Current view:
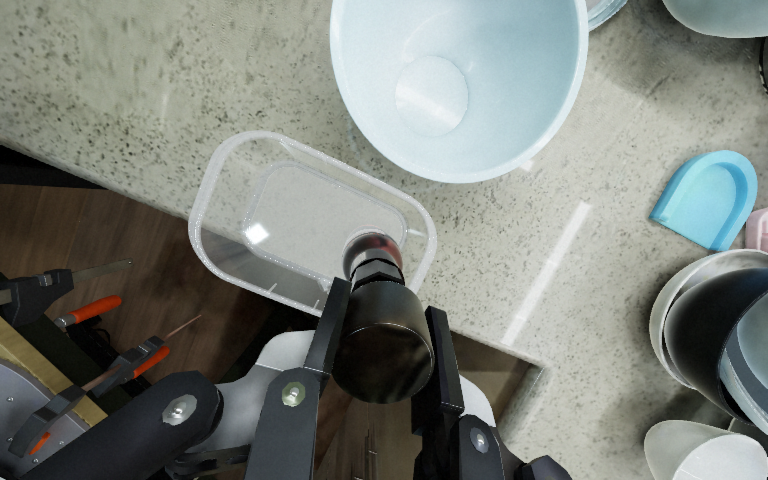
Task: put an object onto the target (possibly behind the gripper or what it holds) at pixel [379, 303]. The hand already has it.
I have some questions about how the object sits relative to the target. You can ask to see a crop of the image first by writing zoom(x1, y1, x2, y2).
zoom(300, 280, 440, 420)
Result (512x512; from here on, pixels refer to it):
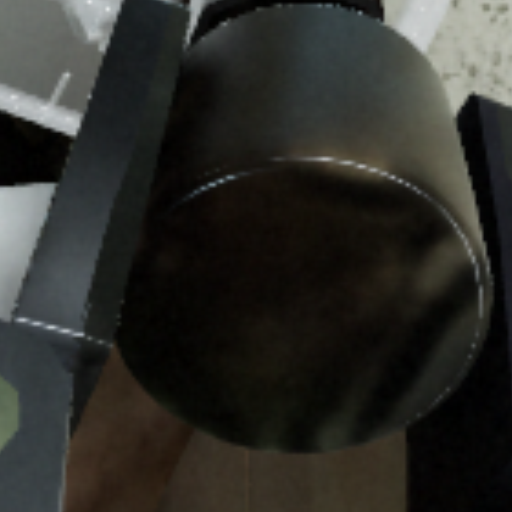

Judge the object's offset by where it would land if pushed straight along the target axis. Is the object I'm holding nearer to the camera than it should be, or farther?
It's farther than it should be.

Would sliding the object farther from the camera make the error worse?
Yes
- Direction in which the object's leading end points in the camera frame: [0.00, -0.33, 0.95]

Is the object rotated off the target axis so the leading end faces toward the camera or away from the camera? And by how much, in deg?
10 deg toward

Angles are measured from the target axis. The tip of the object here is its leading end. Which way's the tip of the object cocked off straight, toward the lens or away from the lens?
Toward

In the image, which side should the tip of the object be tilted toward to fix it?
Left

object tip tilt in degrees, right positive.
6
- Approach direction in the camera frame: [-0.08, -0.15, 0.99]
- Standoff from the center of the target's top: 0.0068 m
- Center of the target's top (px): (291, 84)
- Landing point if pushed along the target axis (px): (298, 108)
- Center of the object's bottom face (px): (302, 134)
